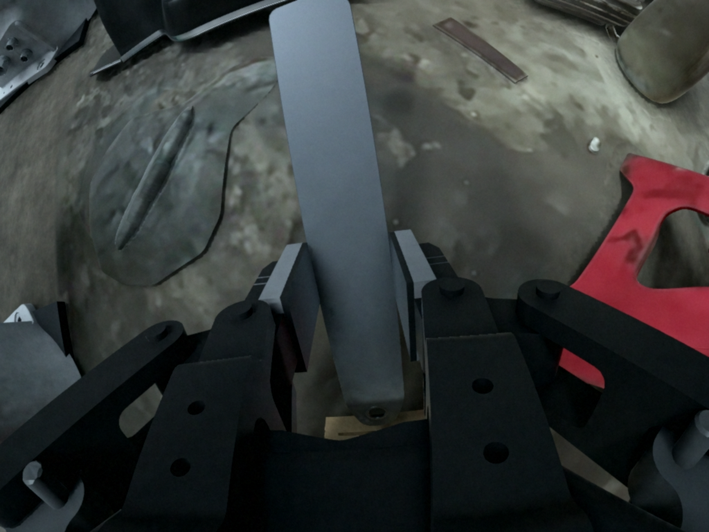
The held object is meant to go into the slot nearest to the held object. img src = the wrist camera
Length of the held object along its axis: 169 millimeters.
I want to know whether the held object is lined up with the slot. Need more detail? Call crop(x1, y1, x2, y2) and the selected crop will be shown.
crop(310, 310, 500, 500)
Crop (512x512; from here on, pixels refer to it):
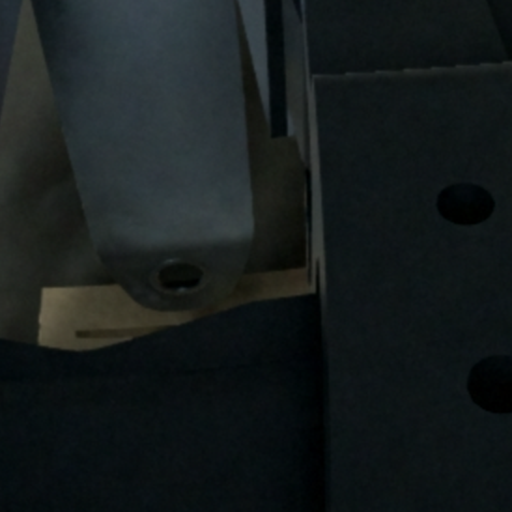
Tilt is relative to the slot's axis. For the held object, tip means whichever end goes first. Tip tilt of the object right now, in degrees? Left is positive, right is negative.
-3.0°
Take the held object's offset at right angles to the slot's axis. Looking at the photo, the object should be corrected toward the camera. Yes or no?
Yes
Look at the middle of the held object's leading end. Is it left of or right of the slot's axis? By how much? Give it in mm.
8.7 mm right
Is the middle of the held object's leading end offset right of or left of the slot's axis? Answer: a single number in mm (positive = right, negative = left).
+8.7
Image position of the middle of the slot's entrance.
[138, 332]
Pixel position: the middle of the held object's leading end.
[185, 309]
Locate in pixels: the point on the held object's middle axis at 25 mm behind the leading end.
[171, 224]
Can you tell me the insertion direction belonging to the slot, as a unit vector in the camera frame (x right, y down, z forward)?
[0.09, 0.88, 0.48]
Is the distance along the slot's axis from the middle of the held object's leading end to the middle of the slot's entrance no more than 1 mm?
yes
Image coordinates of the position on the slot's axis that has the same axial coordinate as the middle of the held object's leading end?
[138, 329]
